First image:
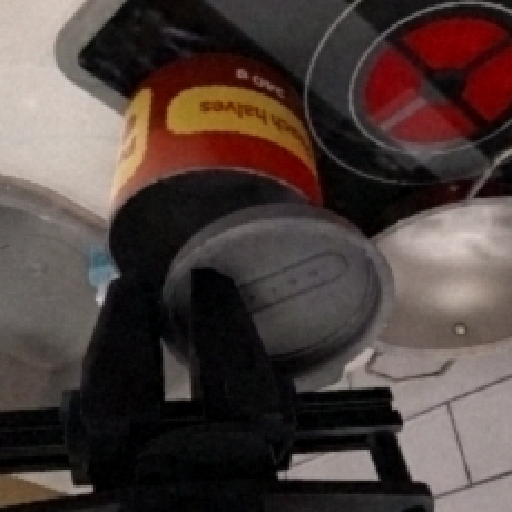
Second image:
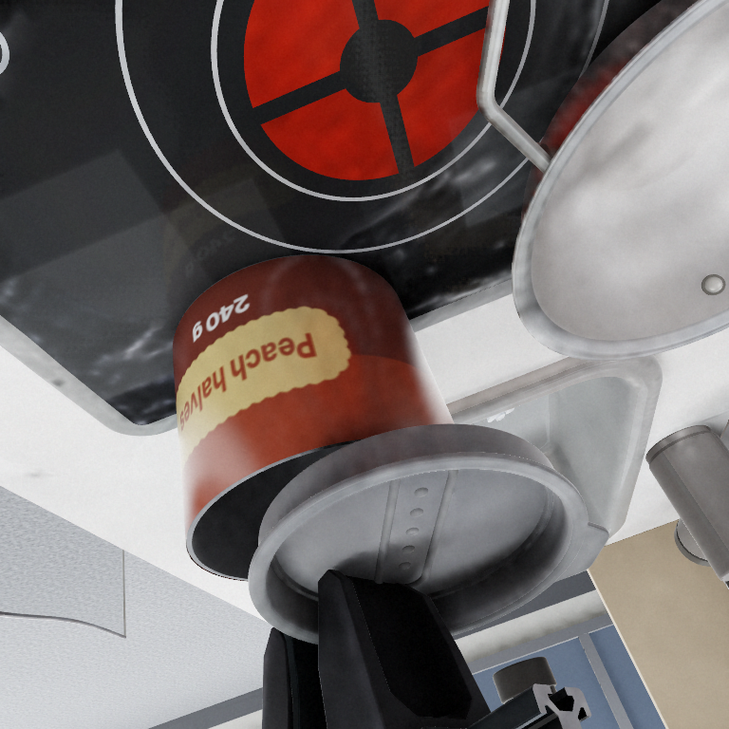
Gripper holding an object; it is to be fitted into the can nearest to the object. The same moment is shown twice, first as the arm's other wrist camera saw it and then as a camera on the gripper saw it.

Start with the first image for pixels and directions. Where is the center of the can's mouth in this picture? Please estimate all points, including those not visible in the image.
x=216, y=247
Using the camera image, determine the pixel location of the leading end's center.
x=270, y=287
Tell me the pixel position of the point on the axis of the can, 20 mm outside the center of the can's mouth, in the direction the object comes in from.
x=216, y=304
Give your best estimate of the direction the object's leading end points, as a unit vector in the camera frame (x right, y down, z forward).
[-0.08, -0.56, 0.82]
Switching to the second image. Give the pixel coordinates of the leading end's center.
x=410, y=524
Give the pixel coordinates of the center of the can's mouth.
x=337, y=520
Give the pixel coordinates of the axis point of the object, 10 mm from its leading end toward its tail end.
x=422, y=569
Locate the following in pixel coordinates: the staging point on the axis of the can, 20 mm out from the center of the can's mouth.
x=359, y=609
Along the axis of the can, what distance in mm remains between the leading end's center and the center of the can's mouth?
9.3 mm
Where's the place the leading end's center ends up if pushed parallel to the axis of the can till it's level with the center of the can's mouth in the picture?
x=397, y=485
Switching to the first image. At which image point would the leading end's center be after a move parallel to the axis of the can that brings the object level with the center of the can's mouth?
x=268, y=262
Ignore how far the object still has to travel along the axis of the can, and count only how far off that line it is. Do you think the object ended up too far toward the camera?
No
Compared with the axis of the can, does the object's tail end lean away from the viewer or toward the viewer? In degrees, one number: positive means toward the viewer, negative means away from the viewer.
9
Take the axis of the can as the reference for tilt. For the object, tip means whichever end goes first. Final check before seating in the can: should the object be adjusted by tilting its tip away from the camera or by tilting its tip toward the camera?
It should be adjusted by tilting its tip 9° toward the camera.
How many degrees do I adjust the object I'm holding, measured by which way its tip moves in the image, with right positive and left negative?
6°
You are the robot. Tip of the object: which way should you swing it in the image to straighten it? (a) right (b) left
a
